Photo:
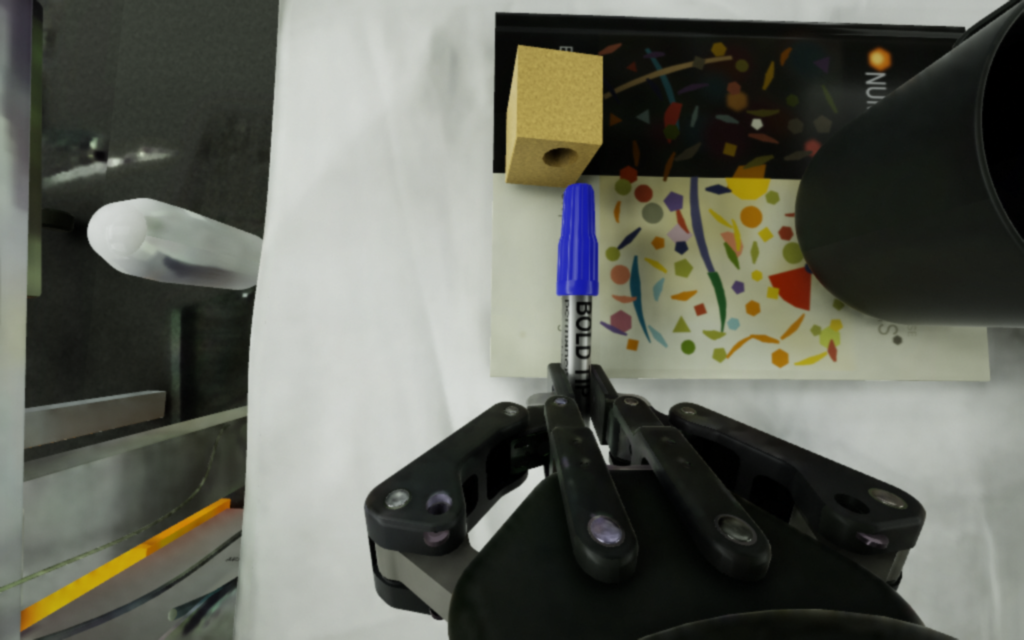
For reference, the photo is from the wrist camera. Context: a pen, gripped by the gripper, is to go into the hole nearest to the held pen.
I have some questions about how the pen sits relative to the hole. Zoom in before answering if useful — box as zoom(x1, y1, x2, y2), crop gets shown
zoom(550, 80, 770, 300)
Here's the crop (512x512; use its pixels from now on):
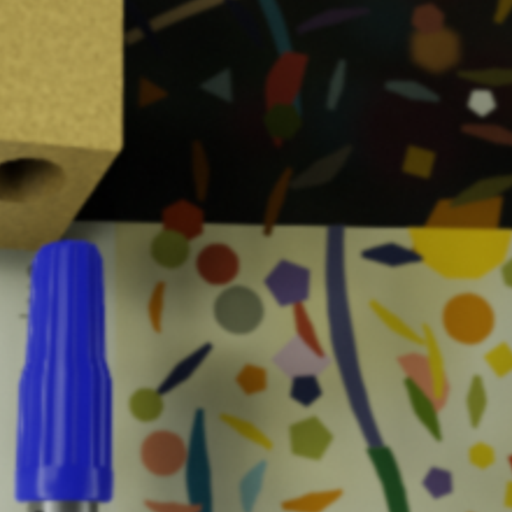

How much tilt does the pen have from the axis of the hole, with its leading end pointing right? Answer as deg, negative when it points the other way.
0

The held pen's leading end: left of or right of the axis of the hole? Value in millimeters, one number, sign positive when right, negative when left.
8.7

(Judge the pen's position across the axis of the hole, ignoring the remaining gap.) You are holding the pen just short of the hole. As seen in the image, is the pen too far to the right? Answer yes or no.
Yes

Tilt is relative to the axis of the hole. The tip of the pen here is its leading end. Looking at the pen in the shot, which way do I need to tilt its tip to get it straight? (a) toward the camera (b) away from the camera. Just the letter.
b

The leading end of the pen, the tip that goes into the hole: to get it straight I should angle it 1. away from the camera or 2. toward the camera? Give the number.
1

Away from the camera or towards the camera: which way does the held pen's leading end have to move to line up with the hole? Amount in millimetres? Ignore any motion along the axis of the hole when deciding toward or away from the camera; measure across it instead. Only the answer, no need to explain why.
away, 0.4 mm
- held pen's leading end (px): [67, 251]
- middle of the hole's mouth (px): [24, 181]
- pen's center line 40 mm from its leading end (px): [63, 452]
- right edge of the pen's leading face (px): [101, 249]
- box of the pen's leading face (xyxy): [33, 238, 101, 262]
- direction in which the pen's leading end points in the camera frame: [0.01, -1.00, -0.03]
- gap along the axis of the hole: 15.1 mm
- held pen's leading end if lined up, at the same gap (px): [23, 254]
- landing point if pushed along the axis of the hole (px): [68, 177]
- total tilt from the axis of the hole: 5 degrees
